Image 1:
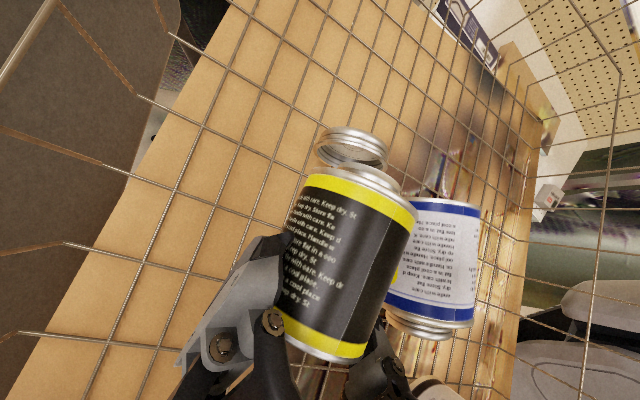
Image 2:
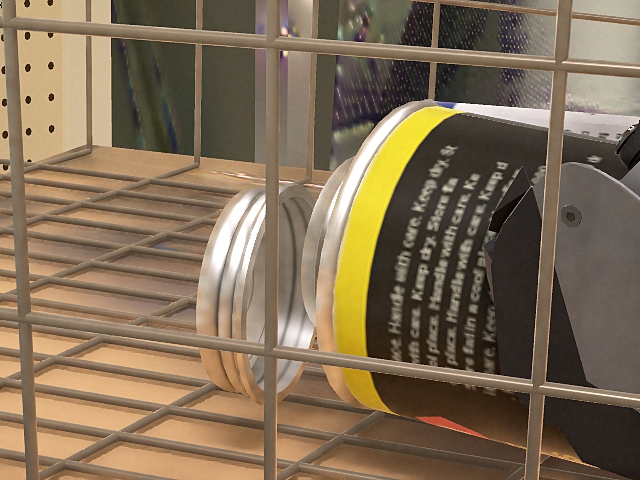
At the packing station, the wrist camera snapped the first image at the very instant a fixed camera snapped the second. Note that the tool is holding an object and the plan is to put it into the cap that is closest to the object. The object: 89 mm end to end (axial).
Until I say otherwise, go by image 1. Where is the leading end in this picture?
(368, 179)
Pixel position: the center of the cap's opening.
(349, 161)
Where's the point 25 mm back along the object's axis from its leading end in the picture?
(351, 216)
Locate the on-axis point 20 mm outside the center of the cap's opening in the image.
(340, 190)
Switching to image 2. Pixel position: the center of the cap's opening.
(285, 295)
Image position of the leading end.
(346, 243)
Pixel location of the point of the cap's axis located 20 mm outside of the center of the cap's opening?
(371, 307)
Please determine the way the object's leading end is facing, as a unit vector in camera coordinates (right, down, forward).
[-0.87, -0.20, 0.46]
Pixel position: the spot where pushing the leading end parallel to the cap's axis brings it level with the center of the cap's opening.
(305, 238)
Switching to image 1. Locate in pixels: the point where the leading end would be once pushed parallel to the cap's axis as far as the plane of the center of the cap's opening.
(372, 164)
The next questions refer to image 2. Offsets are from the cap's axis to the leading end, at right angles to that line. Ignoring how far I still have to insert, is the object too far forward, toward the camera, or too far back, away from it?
It's too far back.
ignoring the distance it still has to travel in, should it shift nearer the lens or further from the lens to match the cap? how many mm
nearer the lens, 7.9 mm
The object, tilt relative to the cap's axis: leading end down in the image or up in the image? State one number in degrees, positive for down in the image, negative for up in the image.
-5
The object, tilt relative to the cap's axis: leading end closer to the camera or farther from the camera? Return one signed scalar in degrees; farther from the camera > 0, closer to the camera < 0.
7
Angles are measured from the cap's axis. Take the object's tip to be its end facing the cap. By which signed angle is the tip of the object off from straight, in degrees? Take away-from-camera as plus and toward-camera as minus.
+7°
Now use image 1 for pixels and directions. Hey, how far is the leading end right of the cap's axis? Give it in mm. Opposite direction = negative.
14.7
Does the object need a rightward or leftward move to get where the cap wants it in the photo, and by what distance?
Leftward, 14.7 mm
